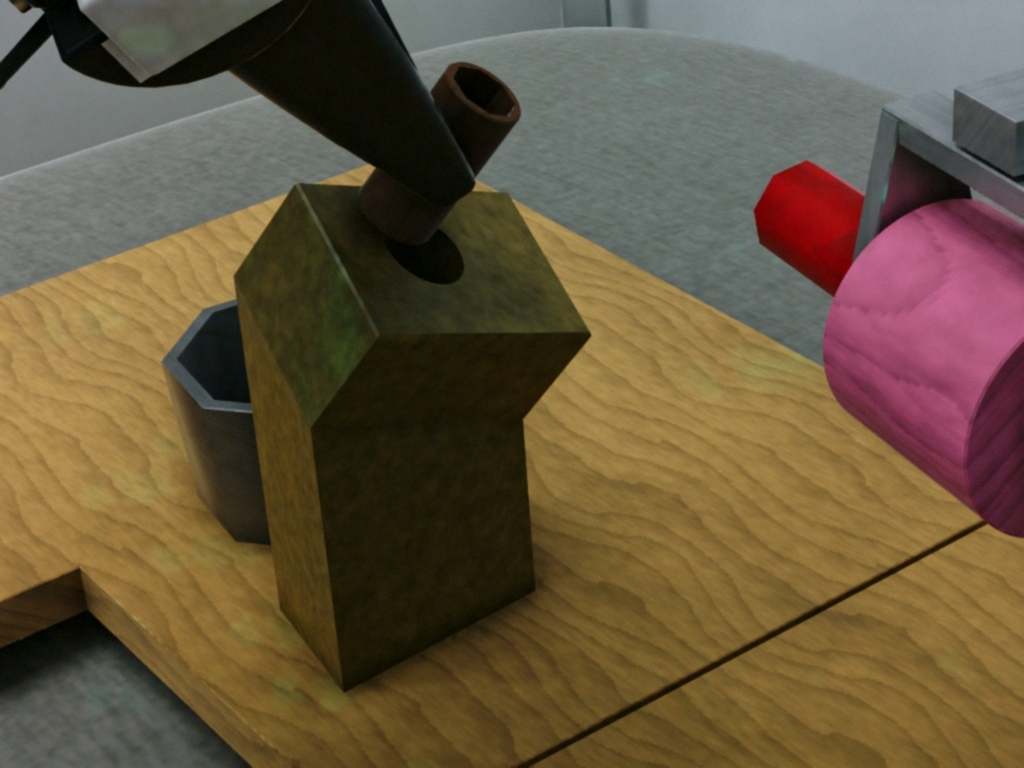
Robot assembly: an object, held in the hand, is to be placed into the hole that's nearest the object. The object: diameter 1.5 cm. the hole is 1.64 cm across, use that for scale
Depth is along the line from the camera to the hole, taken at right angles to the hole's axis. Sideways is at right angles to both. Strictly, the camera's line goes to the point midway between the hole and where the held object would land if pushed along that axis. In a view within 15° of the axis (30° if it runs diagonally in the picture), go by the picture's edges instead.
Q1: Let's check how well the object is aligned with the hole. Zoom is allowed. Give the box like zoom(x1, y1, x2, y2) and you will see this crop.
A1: zoom(220, 20, 530, 330)
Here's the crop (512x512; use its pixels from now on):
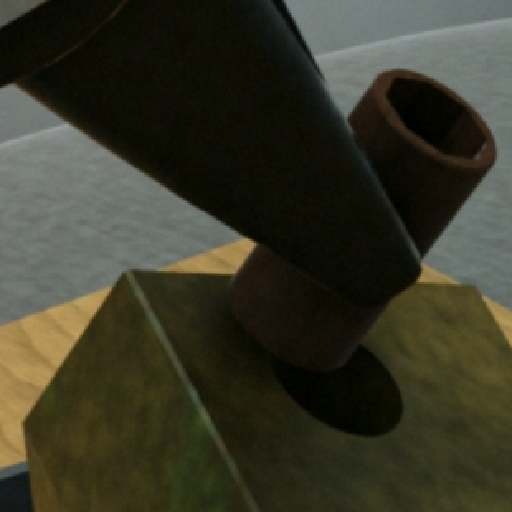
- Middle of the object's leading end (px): (287,321)
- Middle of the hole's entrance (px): (336,378)
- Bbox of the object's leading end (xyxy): [226, 271, 347, 372]
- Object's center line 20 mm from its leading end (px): (385,187)
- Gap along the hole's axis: 2.3 mm
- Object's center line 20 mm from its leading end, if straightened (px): (380,191)
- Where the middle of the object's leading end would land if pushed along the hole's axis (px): (277,336)
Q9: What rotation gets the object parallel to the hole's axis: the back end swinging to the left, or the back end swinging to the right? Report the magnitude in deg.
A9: 1 degree left
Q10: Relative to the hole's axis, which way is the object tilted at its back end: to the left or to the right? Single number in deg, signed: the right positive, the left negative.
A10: +1
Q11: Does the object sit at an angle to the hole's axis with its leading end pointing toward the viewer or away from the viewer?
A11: Toward
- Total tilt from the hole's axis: 4 degrees
